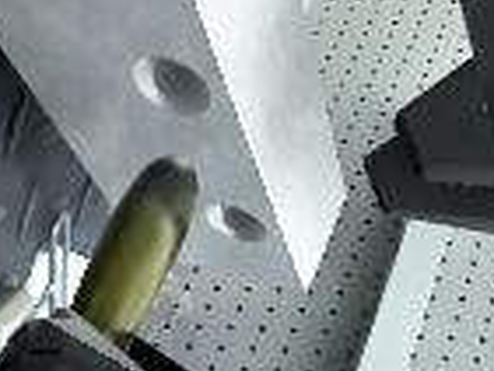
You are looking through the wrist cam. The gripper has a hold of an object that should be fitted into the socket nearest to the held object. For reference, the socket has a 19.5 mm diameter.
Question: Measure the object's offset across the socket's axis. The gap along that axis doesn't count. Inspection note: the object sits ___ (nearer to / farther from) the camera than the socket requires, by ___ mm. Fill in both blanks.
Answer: Farther from, 14.8 mm
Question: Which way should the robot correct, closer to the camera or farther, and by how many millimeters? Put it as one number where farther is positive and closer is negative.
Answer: -14.8 mm
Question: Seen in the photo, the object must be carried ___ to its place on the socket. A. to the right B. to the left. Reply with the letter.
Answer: B
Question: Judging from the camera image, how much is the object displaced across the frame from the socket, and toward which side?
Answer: 9.8 mm toward the right
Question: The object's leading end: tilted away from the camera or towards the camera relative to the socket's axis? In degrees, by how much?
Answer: Away, 1.9°
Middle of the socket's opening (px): (171, 87)
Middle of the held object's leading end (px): (177, 167)
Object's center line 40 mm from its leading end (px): (110, 306)
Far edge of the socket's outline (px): (162, 107)
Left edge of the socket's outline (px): (133, 67)
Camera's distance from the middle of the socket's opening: 18.0 cm
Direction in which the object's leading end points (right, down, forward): [0.41, -0.87, 0.29]
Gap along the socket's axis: 9.7 mm
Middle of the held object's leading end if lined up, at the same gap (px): (154, 120)
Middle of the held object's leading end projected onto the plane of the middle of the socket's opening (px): (193, 135)
